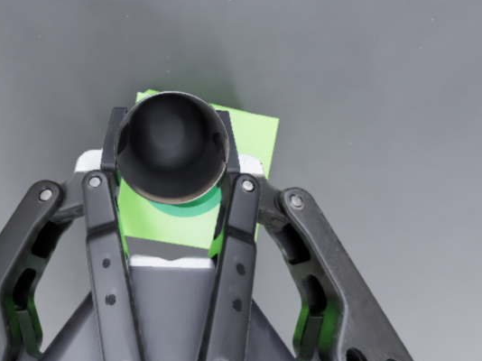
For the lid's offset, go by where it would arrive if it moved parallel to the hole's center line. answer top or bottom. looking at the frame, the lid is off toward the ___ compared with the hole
top

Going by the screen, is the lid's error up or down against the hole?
The error is up on the screen.

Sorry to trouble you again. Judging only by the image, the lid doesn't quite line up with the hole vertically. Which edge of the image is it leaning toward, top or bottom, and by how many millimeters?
Top, 27 mm

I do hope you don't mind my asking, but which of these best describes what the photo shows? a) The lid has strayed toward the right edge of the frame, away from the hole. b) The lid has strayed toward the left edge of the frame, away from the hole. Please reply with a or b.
b

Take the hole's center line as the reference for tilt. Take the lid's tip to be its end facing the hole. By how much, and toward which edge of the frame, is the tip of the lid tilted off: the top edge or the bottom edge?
3.4° toward the top edge
